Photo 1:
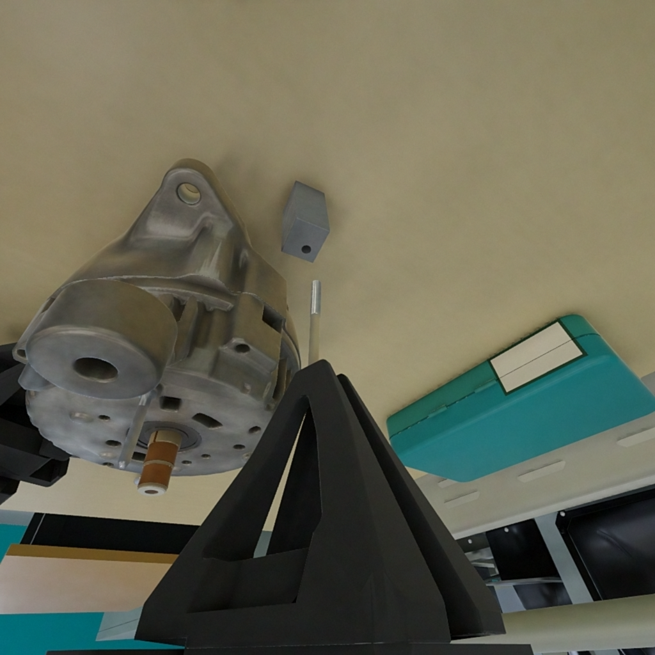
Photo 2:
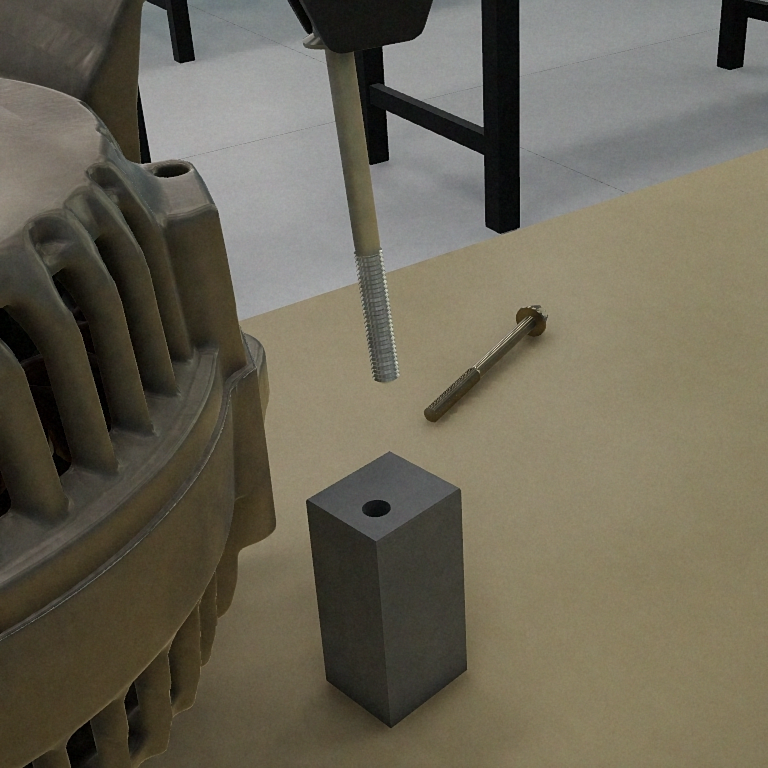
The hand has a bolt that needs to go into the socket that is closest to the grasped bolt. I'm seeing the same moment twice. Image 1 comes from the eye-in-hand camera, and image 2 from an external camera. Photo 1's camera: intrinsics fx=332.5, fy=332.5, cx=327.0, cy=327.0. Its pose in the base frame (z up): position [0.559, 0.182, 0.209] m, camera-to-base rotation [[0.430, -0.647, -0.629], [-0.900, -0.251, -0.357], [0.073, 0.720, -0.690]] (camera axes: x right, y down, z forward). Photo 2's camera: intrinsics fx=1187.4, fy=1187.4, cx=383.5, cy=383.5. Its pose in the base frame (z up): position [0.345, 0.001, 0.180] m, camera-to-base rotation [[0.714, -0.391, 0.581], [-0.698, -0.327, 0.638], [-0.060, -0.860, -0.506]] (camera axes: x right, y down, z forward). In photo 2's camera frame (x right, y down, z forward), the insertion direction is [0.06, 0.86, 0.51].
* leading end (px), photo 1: (316, 282)
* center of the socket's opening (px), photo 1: (306, 249)
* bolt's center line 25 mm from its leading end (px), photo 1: (315, 317)
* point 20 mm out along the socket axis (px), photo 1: (307, 270)
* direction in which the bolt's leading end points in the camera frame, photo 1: [0.00, -0.72, 0.69]
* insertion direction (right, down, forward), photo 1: [-0.07, -0.72, 0.69]
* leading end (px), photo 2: (386, 379)
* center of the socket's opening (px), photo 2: (376, 508)
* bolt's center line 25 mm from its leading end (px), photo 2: (367, 246)
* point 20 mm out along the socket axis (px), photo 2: (369, 418)
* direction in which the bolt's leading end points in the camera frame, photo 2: [0.13, 0.87, 0.48]
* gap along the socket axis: 29.3 mm
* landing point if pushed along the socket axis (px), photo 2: (395, 514)
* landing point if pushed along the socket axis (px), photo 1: (313, 250)

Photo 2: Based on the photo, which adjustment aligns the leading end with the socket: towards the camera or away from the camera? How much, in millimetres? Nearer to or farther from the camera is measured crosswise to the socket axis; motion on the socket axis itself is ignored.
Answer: 2.4 mm away

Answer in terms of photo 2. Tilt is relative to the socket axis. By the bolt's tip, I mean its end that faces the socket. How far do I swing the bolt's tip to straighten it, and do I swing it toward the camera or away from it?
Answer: 2°, away from the camera

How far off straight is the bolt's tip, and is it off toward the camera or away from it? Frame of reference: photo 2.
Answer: 2°, toward the camera

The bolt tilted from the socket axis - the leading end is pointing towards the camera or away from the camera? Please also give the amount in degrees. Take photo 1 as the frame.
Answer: 0 deg

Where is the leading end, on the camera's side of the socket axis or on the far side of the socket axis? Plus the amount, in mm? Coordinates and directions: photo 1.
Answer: 0.9 mm to the far side
